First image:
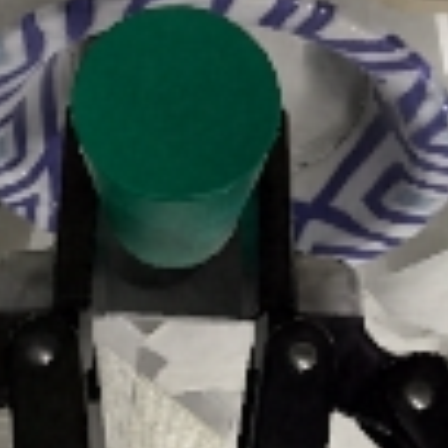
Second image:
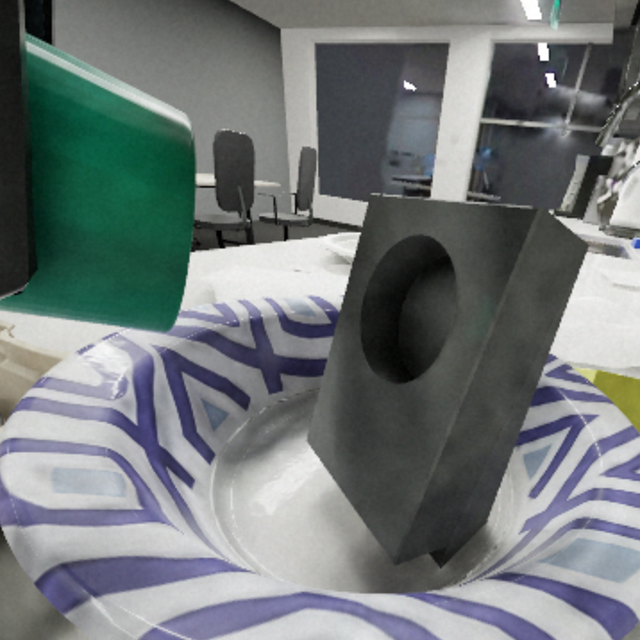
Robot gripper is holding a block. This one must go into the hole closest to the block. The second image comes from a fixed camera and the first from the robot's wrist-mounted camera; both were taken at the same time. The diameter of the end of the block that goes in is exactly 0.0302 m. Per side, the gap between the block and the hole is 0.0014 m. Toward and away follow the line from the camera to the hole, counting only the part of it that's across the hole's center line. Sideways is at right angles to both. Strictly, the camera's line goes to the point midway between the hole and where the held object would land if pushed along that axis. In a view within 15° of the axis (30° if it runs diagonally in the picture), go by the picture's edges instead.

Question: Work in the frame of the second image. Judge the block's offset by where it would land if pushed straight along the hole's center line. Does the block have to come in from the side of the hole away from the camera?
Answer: Yes
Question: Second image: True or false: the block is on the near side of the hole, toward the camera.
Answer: False
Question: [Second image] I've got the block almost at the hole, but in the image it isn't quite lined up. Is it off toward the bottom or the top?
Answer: top
